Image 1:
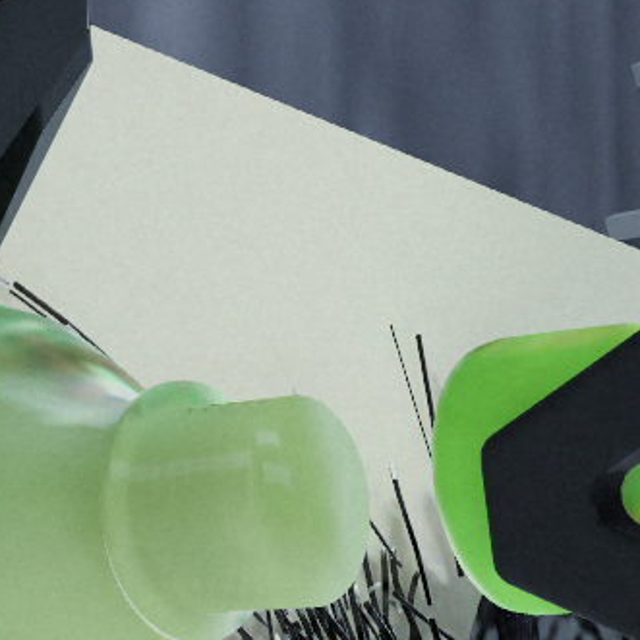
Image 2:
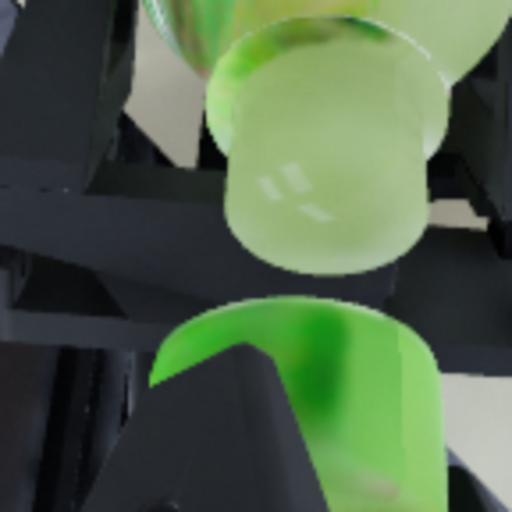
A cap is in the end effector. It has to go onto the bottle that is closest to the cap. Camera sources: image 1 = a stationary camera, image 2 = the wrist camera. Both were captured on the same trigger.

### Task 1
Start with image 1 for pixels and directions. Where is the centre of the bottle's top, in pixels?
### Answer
(308, 500)

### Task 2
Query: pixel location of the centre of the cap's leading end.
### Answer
(512, 476)

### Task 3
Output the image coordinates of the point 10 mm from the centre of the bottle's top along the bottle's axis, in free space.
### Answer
(379, 492)

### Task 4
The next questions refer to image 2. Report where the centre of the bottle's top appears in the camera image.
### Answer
(327, 214)

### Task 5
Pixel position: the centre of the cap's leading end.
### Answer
(296, 376)

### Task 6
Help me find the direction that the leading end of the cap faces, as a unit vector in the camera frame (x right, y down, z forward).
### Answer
[-0.01, -0.82, 0.57]

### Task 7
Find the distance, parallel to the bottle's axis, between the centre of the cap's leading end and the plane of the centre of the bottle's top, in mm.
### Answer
24.9 mm

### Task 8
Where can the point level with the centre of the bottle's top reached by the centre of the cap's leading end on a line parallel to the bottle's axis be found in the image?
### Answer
(301, 196)

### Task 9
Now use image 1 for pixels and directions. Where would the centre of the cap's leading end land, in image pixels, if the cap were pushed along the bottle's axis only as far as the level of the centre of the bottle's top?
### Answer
(330, 496)

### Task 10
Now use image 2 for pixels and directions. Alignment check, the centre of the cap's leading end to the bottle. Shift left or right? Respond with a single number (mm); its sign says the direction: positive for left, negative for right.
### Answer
-3.0

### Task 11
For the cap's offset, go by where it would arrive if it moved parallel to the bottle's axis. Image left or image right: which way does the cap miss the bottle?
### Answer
Image left

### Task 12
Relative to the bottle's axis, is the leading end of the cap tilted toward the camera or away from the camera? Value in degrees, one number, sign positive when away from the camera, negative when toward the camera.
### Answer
-2

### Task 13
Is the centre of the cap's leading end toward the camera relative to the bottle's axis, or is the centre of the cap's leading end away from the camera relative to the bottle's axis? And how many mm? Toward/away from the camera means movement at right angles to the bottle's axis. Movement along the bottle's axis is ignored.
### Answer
toward, 3.1 mm

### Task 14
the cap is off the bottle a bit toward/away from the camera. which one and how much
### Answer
toward, 3.1 mm
